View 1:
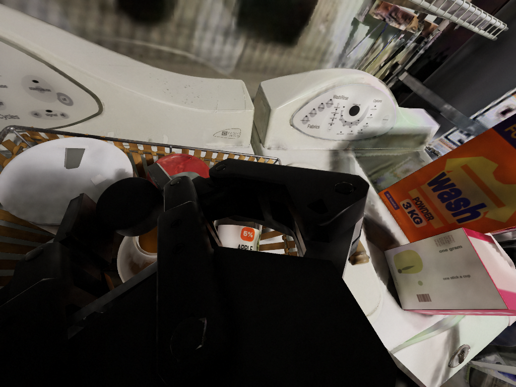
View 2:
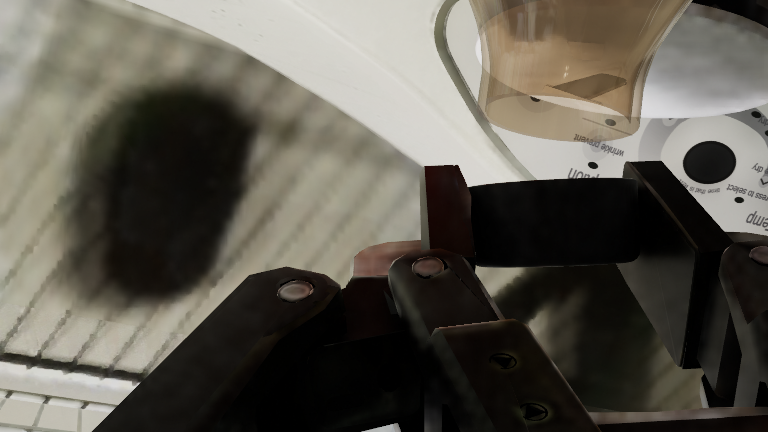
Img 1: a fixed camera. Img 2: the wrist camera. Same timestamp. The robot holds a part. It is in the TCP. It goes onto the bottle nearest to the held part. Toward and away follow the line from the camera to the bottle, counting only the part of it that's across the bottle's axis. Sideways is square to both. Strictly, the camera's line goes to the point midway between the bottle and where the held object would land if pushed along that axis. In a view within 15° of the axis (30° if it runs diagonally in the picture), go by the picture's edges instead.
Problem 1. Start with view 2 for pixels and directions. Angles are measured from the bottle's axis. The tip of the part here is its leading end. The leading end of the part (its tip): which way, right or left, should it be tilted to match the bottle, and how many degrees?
Right, 11°
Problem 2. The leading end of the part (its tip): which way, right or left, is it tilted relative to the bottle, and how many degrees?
Left, 11°
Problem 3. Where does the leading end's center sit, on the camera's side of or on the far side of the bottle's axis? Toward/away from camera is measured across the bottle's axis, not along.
far side
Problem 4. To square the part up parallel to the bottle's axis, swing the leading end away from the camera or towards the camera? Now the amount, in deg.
away, 9 degrees
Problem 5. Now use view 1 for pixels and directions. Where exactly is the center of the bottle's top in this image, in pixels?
(157, 232)
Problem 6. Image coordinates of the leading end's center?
(140, 210)
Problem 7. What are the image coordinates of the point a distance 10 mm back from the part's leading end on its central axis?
(130, 203)
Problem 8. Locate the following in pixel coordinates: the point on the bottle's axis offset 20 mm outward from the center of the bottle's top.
(152, 220)
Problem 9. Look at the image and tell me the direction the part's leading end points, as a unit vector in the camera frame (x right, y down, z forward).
[-0.06, 0.48, 0.88]
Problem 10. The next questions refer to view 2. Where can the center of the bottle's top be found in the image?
(556, 119)
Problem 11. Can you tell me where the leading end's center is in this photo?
(549, 184)
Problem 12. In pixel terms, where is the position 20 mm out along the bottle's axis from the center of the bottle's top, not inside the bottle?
(538, 240)
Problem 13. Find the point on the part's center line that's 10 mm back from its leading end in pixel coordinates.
(551, 241)
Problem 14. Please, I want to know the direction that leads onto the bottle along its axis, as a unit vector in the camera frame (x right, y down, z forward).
[0.18, -0.97, 0.15]
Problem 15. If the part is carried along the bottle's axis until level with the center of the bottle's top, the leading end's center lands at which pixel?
(555, 142)
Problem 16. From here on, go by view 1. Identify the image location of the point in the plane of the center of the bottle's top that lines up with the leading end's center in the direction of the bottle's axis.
(142, 215)
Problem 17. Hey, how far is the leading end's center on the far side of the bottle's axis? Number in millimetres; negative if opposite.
13.7
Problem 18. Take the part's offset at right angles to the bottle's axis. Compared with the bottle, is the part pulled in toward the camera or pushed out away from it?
Pushed out
